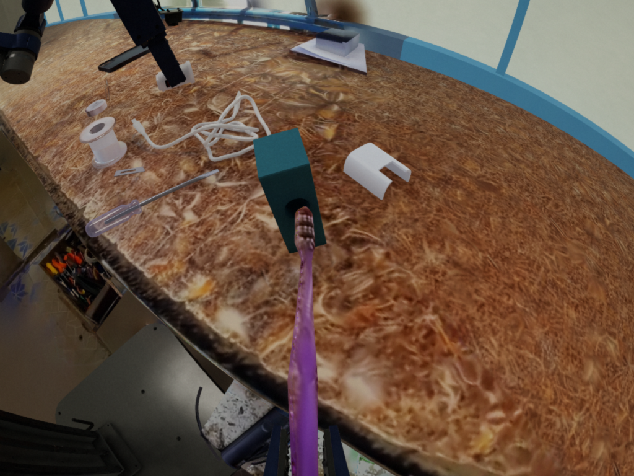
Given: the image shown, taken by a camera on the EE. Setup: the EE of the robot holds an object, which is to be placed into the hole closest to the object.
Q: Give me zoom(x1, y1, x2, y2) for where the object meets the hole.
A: zoom(260, 170, 370, 280)
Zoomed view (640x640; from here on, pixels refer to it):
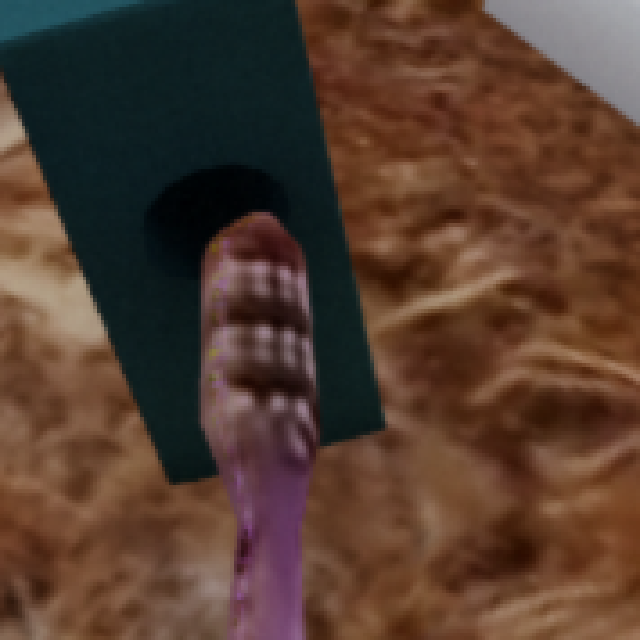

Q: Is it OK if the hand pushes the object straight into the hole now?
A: Not yet. Tilt the object's tail end 12.0° to the right, pivoting on its leading end. Move the object 5 mm to the left. Then push it straight in.
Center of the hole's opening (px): (212, 223)
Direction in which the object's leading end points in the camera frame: [-0.02, -0.83, 0.56]
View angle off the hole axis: 49.4°
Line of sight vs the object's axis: 50.7°
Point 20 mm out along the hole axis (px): (246, 358)
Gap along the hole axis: 4 mm
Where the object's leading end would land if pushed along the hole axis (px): (247, 205)
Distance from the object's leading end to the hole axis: 5 mm
